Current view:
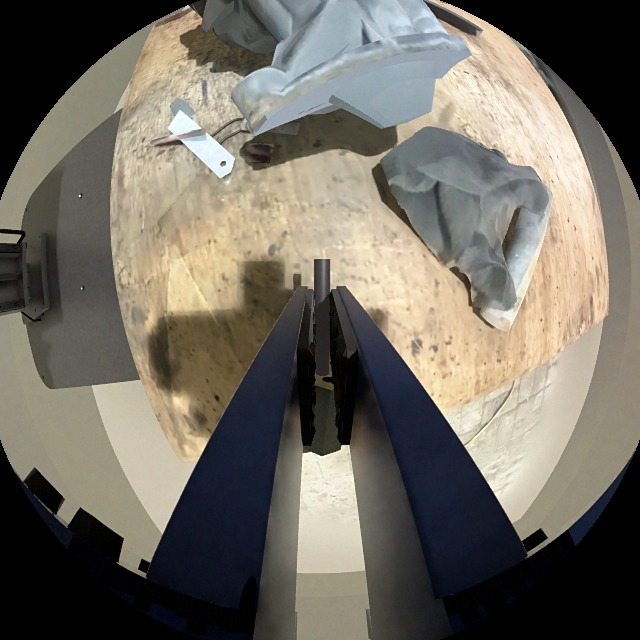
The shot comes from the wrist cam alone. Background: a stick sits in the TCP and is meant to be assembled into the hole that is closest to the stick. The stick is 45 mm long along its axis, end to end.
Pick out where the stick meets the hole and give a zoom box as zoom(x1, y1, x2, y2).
zoom(280, 260, 420, 400)
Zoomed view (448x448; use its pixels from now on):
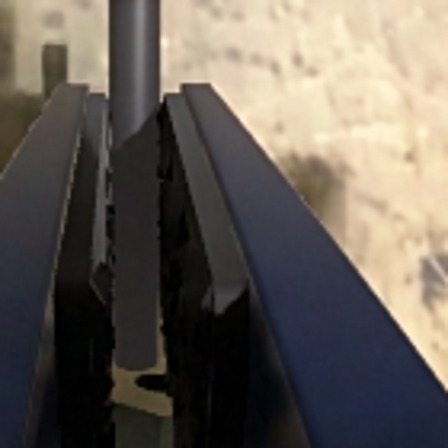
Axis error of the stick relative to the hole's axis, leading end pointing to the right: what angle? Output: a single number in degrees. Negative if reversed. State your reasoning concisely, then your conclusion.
Leading end at [135, 360]
30 mm back along its center line: [135, 128]
If it were straight, that would be at [161, 125]
The difference has a component of 24.5 px to the left
At about 8.51 px/mm, that's 24.5 / 8.51 = 2.9 mm
Its rear end leans asin(2.9 / 30) = 6° that way, so its leading end points to the right
So: 6
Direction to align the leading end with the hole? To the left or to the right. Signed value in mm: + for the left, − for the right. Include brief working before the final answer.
Leading end at [135, 360], hole at [157, 382]
Gap along the axis ≈ 4.7 mm
Pushed straight in, it lands at [132, 393]
Its miss has a component of 24.1 px to the left
Scale that way ≈ 7.55 px/mm
Offset = 24.1 / 7.55 = 3.2 mm
So: -3.2
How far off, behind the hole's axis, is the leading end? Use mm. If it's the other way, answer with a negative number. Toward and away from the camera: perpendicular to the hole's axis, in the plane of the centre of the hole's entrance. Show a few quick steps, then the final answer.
Leading end at [135, 360], hole at [157, 382]
Gap along the axis ≈ 4.7 mm
Pushed straight in, it lands at [132, 393]
Its miss has a component of 13.2 px toward the viewer
Scale that way ≈ 2.95 px/mm
Offset = 13.2 / 2.95 = 4.5 mm
So: -4.5
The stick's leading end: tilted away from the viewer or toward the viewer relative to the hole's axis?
Away
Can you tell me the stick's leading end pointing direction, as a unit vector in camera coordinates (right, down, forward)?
[0.01, 0.96, 0.28]
